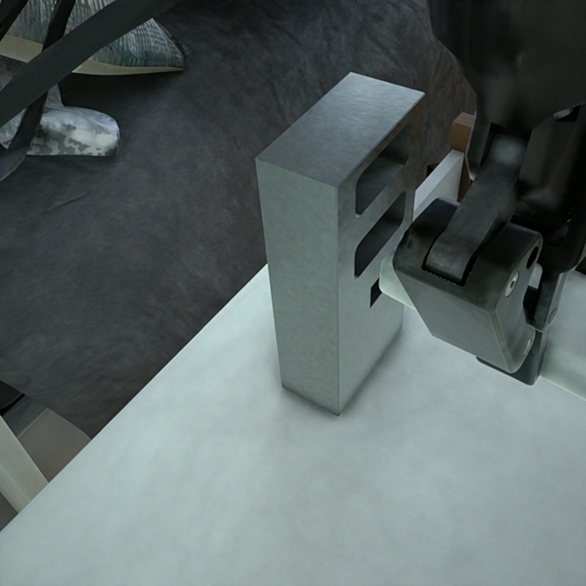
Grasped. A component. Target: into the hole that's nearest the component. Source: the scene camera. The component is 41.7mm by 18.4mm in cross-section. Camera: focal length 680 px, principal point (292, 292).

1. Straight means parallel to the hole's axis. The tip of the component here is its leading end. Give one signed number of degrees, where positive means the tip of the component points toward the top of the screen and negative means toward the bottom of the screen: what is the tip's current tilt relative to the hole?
5

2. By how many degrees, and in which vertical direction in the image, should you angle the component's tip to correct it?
5° down

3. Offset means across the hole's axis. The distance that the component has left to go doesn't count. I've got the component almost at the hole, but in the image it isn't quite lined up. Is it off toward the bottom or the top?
bottom

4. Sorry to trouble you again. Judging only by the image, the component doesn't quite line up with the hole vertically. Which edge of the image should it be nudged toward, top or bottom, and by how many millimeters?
Top, 1 mm

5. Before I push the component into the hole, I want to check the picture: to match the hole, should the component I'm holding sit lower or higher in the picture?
higher
